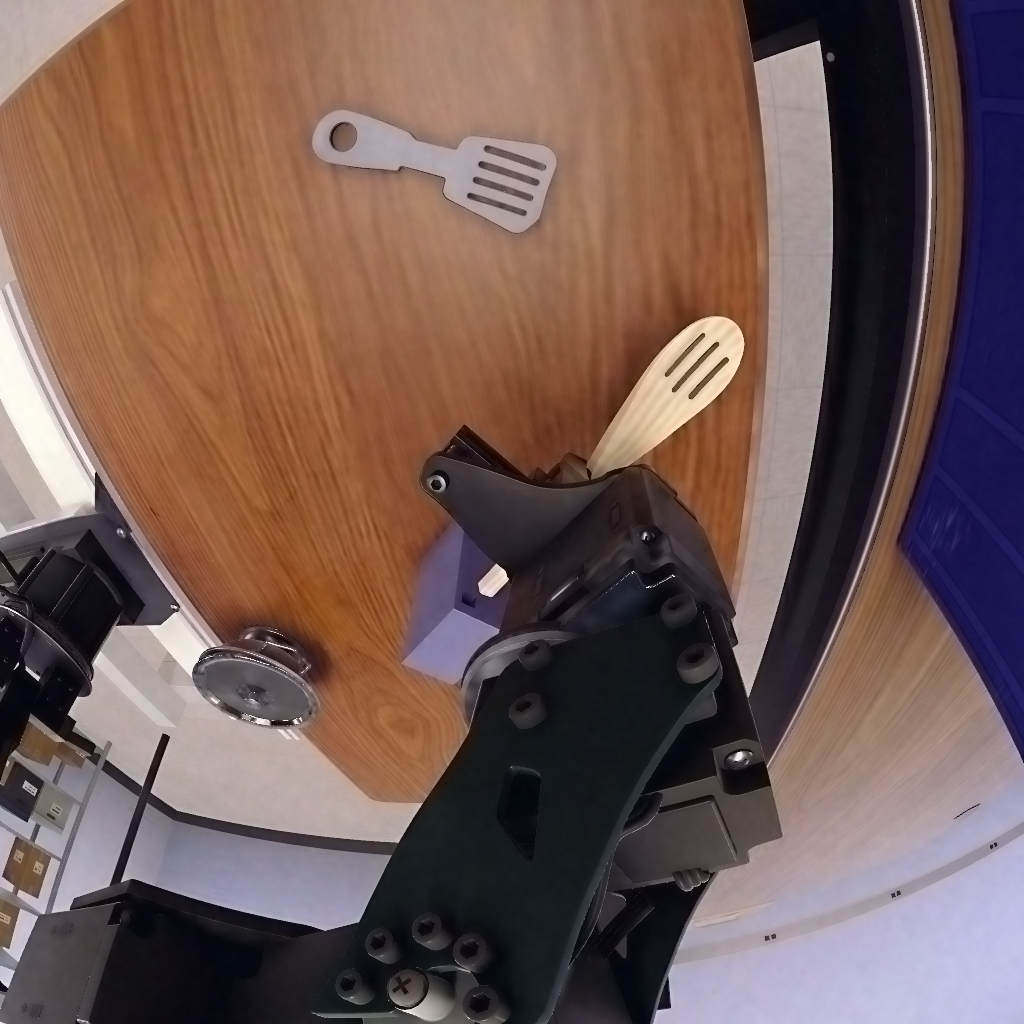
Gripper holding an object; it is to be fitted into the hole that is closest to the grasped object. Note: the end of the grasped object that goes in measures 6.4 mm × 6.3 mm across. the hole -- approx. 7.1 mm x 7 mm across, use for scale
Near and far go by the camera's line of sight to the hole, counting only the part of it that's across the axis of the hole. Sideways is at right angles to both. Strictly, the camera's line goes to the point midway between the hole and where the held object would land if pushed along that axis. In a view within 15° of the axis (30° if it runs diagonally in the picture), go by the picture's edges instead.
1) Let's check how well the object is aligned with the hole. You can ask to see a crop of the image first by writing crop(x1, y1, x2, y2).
crop(430, 550, 530, 650)
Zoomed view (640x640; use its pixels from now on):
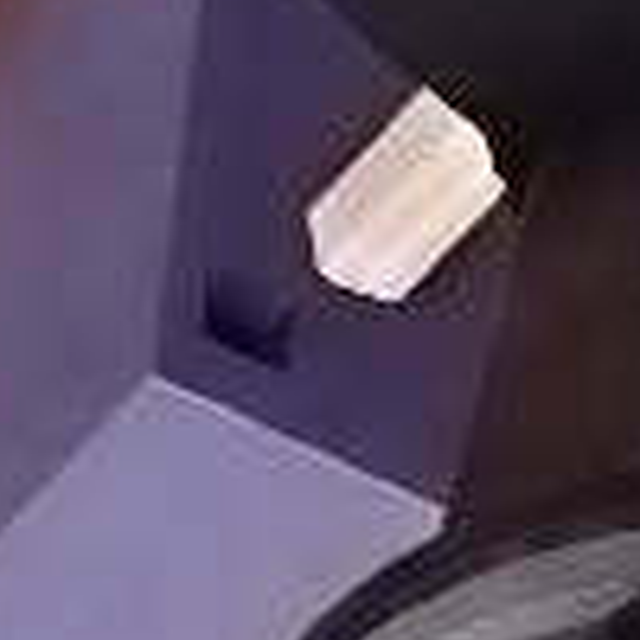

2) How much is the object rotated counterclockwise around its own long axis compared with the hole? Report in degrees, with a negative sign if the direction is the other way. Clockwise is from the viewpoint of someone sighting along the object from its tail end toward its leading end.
9

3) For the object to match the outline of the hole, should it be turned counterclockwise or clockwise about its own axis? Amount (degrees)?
Clockwise, 9 deg

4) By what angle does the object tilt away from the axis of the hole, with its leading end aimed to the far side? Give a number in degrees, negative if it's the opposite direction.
-5

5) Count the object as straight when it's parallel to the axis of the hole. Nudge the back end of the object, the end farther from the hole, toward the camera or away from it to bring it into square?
Toward the camera

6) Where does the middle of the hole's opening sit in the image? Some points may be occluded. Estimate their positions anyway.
[248, 316]

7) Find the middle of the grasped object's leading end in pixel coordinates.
[348, 260]

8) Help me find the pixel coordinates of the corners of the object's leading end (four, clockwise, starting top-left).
[304, 212], [379, 243], [391, 308], [315, 278]

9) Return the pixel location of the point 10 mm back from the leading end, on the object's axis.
[438, 167]

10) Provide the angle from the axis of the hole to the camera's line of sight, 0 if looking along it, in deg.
50 deg

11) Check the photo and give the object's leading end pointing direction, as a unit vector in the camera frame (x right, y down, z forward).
[-0.61, 0.68, 0.41]

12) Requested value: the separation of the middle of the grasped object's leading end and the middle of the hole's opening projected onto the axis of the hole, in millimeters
9.7 mm

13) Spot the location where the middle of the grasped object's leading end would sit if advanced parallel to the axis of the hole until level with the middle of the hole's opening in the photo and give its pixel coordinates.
[270, 339]

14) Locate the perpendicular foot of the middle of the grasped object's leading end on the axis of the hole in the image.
[326, 236]

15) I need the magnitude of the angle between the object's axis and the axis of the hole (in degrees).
5 deg
